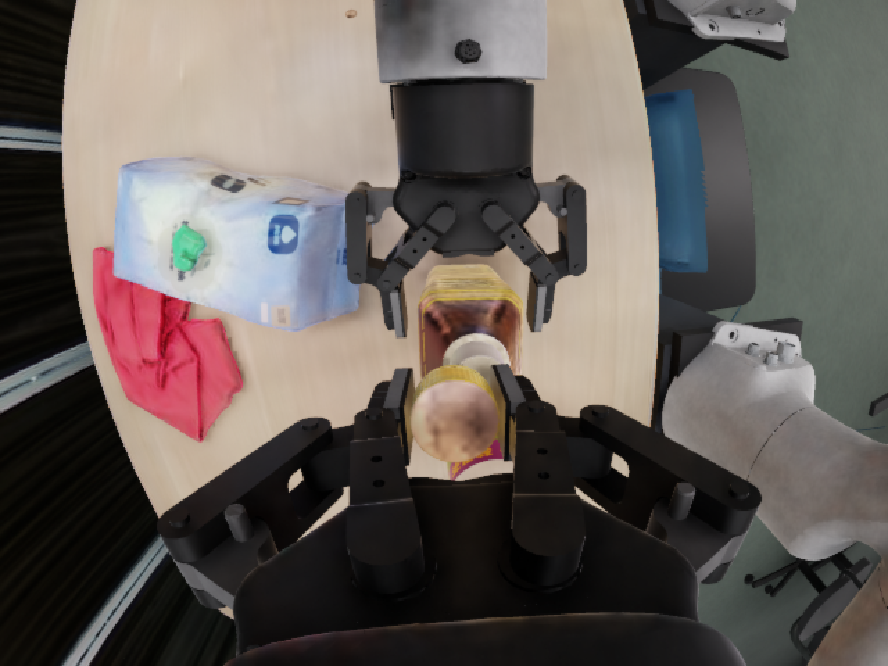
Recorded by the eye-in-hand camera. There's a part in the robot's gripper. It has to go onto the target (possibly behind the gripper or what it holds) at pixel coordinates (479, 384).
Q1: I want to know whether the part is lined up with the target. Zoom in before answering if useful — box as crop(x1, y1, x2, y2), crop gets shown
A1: crop(340, 320, 530, 510)
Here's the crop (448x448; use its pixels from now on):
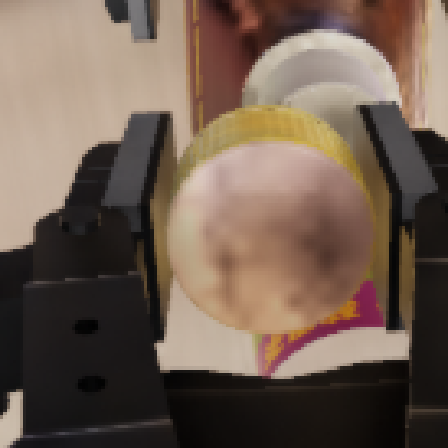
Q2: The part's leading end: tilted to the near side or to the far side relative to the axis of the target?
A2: far side
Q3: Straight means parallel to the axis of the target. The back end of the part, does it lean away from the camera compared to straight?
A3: No
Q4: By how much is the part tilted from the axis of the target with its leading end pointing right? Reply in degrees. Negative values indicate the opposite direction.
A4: -2
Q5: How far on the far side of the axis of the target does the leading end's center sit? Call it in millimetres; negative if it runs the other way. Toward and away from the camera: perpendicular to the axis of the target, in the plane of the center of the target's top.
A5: 2.6
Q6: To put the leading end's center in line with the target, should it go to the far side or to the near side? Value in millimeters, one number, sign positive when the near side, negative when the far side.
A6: 2.6
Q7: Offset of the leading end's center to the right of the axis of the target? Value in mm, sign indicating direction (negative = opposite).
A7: -11.7
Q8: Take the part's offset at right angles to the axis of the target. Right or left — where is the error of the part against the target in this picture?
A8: Left
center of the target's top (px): (329, 150)
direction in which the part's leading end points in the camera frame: [0.00, -0.12, 0.99]
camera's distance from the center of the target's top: 16.7 cm
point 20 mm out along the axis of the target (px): (339, 200)
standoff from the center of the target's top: 10.4 mm
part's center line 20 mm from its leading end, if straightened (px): (270, 255)
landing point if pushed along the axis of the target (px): (266, 171)
